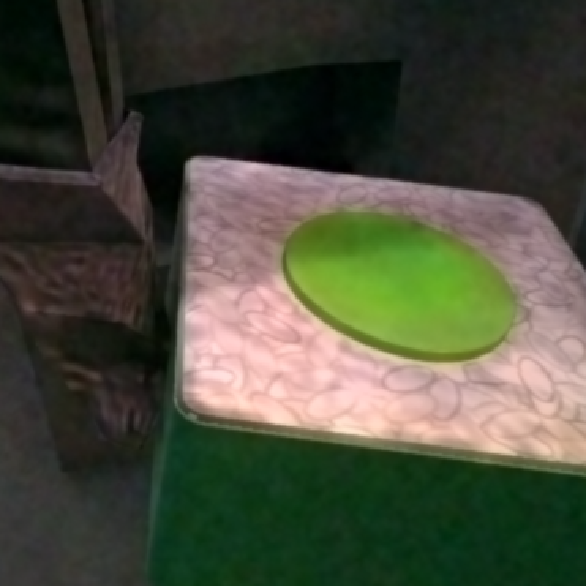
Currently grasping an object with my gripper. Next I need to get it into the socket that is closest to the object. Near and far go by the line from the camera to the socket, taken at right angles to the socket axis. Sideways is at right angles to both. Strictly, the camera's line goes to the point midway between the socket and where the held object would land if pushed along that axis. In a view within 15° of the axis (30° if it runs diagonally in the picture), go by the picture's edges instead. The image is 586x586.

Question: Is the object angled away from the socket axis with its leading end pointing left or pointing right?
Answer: right
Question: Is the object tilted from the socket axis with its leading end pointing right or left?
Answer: right
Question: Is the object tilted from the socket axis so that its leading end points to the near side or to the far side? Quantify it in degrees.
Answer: far side, 8 degrees
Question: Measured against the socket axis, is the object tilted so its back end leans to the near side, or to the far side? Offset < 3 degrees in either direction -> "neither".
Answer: near side
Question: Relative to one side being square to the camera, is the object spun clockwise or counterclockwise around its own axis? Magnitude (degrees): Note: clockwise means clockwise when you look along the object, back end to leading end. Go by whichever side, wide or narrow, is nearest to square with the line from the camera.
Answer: clockwise, 25 degrees
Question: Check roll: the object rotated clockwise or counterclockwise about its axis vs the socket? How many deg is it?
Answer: clockwise, 13 degrees
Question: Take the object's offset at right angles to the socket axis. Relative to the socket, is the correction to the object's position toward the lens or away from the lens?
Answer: Toward the lens
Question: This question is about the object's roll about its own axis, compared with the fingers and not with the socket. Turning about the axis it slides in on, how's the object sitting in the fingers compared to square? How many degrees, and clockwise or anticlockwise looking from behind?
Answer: 10 degrees clockwise
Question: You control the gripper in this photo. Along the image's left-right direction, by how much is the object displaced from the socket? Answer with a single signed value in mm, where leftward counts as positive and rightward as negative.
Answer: -6.9 mm
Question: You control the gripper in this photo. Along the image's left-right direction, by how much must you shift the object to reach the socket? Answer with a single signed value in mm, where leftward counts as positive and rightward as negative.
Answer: +6.9 mm
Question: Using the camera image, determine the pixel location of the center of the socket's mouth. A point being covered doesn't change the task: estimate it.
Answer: [234, 173]
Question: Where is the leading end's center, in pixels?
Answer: [337, 256]
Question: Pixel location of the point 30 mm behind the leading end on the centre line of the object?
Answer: [390, 472]
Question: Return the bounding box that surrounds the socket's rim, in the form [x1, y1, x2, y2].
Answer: [53, 49, 403, 278]
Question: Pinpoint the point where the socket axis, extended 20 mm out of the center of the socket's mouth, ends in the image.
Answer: [275, 277]
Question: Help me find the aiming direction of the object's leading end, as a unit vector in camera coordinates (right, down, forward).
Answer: [0.07, -0.56, 0.83]
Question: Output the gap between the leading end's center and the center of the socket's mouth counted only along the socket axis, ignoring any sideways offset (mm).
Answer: 14.5 mm
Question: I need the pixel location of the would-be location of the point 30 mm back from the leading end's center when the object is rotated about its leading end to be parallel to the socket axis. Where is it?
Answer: [453, 485]
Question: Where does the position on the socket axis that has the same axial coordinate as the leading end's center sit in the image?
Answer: [262, 245]
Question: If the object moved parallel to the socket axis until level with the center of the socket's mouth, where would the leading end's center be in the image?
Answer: [300, 185]
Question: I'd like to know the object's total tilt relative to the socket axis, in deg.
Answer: 11 degrees
